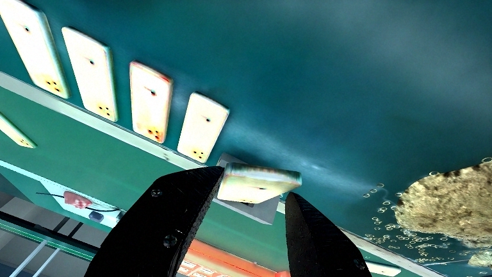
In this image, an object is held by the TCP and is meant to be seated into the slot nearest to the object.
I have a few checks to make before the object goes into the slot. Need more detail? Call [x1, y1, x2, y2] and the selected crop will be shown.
[180, 107, 350, 277]
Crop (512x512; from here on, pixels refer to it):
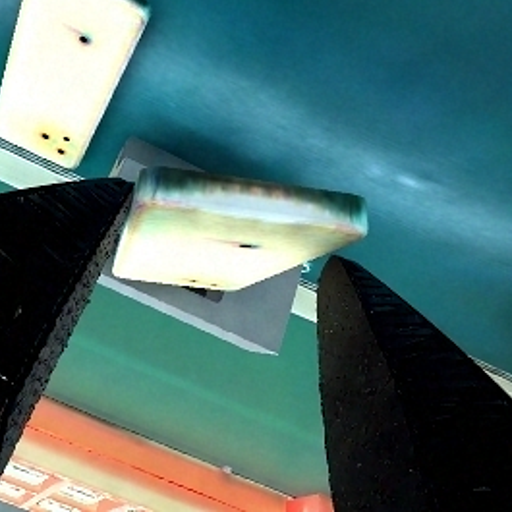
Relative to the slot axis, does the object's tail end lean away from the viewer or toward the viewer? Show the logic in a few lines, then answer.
Leading end at [175, 274]
50 mm back along its center line: [197, 254]
If it were straight, that would be at [218, 263]
The difference has a component of 17.2 px toward the viewer
At about 3.0 px/mm, that's 17.2 / 3.0 = 5.7 mm
Its tail end leans asin(5.7 / 50) = 7° that way, so its leading end points away from the viewer
=> Toward
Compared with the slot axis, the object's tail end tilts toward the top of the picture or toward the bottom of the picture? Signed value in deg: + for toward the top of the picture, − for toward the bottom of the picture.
5
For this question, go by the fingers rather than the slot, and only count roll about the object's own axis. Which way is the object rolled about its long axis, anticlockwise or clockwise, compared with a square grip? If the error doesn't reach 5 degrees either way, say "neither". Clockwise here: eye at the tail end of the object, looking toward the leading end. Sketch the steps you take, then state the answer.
Across its leading end, its midline runs from [118, 267] to [231, 281]
Square in the fingers, that would run from [121, 254] to [229, 293]
So it's rolled about 12° anticlockwise
=> Anticlockwise
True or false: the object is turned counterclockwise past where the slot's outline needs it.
True
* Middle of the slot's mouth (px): [168, 268]
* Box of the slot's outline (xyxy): [107, 232, 227, 304]
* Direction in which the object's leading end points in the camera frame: [-0.18, 0.41, 0.90]
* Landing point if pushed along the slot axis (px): [171, 275]
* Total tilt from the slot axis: 8 degrees
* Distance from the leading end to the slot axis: 2.9 mm
